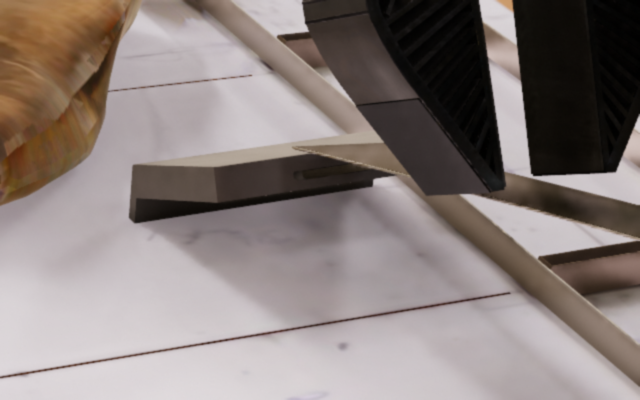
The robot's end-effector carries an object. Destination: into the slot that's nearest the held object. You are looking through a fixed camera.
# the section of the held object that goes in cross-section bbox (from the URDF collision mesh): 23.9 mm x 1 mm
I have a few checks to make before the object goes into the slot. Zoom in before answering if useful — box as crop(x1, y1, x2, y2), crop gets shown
crop(220, 0, 580, 360)
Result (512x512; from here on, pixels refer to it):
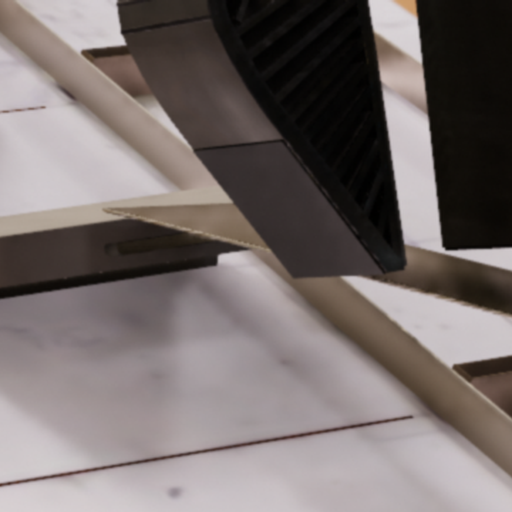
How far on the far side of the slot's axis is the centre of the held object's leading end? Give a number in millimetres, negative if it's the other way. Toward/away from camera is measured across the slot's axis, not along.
-6
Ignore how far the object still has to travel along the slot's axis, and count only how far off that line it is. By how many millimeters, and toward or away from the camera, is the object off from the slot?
6 mm toward the camera.
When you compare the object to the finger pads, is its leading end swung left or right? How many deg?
2° left
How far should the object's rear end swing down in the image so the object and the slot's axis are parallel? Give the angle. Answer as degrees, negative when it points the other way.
-7
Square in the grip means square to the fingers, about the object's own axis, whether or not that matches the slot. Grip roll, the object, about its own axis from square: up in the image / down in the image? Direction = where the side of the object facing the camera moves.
Up
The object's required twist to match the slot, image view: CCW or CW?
CCW
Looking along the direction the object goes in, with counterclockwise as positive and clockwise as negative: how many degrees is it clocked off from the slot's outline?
-5°
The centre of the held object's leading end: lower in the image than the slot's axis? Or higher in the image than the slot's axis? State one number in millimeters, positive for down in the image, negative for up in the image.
-5
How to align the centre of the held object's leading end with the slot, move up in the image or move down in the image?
Down
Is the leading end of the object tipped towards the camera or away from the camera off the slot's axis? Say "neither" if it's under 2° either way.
Towards
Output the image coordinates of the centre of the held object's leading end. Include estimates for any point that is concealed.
(166, 207)
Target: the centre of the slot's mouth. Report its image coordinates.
(184, 239)
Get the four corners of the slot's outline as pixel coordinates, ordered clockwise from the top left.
(116, 243), (249, 223), (250, 235), (118, 255)
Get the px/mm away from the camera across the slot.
5.4
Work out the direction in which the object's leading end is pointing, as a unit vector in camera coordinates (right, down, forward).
[-0.52, -0.15, 0.84]
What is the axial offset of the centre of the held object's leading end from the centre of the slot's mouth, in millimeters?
4
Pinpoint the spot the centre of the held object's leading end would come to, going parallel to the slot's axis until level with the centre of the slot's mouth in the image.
(153, 207)
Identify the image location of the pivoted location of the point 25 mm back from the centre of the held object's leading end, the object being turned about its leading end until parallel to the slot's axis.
(247, 208)
